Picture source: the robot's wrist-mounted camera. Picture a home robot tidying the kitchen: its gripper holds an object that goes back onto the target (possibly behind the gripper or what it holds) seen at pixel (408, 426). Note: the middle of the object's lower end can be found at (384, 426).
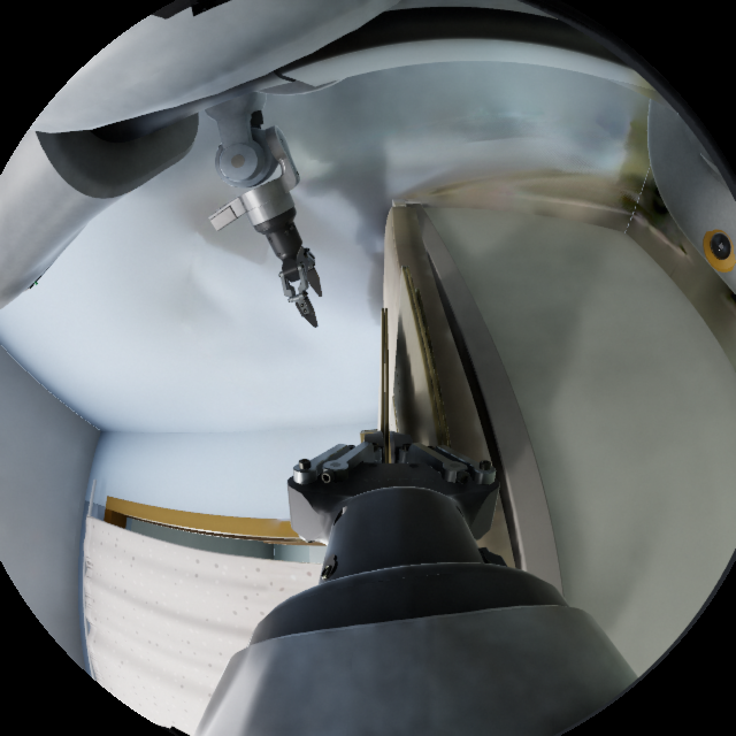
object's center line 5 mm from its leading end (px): (380, 426)
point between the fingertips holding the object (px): (385, 433)
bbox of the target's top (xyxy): [392, 264, 449, 528]
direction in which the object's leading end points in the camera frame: [1.00, 0.02, -0.03]
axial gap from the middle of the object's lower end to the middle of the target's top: 25 mm
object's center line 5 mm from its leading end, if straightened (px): (380, 427)
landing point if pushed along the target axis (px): (405, 424)
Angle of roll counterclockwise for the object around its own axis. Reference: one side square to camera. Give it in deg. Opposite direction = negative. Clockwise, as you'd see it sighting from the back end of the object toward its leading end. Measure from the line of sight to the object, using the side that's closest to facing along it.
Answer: 20
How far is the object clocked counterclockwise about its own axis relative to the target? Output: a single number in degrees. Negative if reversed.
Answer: 3
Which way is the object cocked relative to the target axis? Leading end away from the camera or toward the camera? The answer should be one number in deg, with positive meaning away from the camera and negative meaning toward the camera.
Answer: 0
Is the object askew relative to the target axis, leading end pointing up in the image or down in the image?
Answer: down
